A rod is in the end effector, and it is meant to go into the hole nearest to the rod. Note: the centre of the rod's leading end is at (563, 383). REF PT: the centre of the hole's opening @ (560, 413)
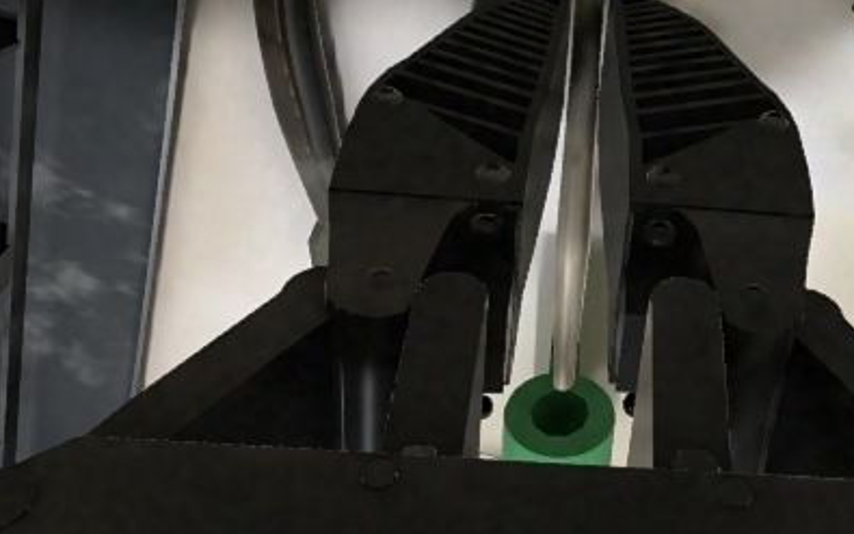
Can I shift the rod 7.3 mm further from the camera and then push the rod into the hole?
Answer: No. That move goes the wrong way. Shift the rod 7.3 mm nearer to the camera. Then guide it straight in.
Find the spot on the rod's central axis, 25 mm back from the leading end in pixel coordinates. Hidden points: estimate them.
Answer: (569, 287)
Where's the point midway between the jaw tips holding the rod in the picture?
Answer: (585, 58)
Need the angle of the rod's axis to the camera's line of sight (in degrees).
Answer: 44°
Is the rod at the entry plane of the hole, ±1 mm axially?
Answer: yes
